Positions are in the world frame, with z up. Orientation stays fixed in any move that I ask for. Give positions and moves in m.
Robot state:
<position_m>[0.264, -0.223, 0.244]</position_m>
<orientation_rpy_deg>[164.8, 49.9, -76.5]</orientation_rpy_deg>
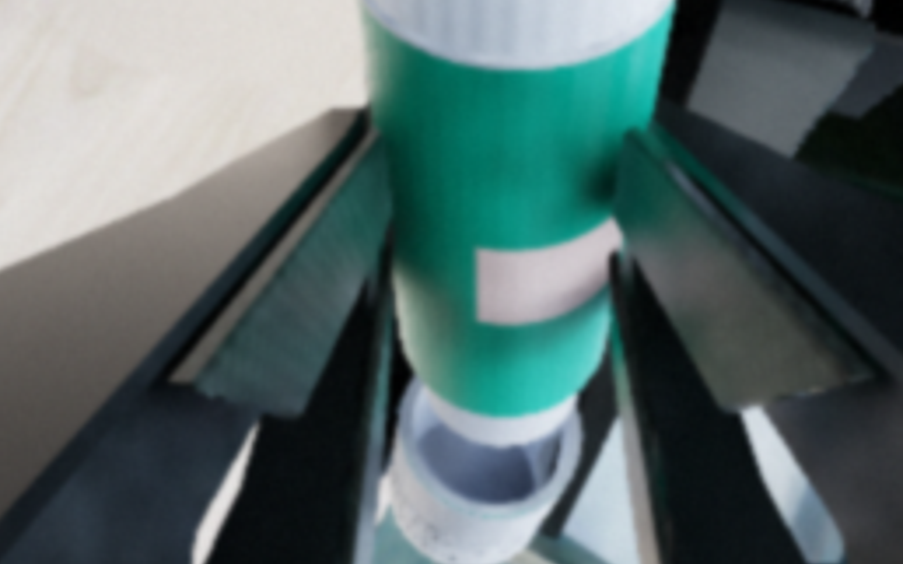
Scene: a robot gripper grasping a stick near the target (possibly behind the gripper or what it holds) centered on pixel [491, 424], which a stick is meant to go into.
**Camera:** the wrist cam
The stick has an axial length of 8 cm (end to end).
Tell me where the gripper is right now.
[0.264, -0.223, 0.244]
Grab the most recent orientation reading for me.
[164.8, 49.9, -76.5]
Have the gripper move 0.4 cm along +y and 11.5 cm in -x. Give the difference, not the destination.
[-0.115, 0.004, 0.000]
